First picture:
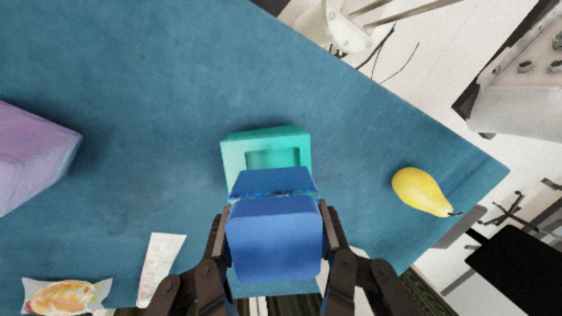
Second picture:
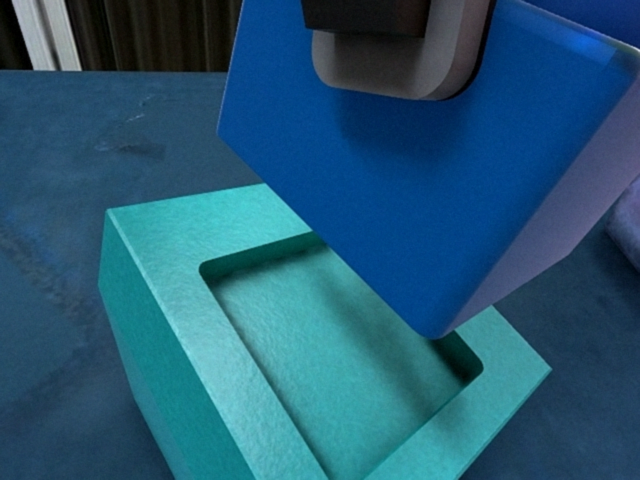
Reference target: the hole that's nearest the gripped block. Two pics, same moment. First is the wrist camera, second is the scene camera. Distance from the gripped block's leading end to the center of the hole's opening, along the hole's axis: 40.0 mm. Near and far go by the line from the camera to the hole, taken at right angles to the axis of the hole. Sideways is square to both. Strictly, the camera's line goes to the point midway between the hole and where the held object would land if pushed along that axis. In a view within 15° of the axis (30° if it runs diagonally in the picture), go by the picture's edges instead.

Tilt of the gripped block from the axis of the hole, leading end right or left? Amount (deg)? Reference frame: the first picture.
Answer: right, 0.8°

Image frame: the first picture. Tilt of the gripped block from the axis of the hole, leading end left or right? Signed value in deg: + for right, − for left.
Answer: 0.8

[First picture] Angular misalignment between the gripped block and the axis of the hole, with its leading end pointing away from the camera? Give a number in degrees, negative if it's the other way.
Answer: -8.4

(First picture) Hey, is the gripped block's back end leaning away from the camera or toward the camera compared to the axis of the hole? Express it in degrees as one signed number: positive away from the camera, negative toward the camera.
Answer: 8.4

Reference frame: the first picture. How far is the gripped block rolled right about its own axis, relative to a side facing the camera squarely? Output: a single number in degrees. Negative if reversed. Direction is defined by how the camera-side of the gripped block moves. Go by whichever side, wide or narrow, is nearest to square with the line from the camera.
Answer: -3.6

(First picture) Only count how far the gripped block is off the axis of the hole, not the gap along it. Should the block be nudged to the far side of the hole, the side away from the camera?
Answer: No

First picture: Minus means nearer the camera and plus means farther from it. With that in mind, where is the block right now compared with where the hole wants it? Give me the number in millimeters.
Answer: +9 mm

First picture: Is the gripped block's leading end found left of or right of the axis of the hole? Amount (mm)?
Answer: right, 1 mm

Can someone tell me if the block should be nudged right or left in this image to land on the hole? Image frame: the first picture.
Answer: It should be nudged left.
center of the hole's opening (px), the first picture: [274, 175]
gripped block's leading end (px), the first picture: [275, 197]
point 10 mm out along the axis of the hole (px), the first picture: [274, 177]
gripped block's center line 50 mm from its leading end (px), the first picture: [276, 238]
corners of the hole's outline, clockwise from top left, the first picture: [244, 151], [299, 146], [302, 196], [251, 201]
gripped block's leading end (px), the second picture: [401, 194]
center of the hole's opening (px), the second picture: [351, 319]
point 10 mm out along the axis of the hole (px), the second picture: [367, 299]
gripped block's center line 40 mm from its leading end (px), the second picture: [496, 12]
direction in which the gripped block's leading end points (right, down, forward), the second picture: [-0.32, 0.76, 0.56]
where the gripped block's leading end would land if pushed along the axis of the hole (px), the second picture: [331, 294]
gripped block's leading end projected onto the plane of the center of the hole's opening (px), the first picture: [275, 182]

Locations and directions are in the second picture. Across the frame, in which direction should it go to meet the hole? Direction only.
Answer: right
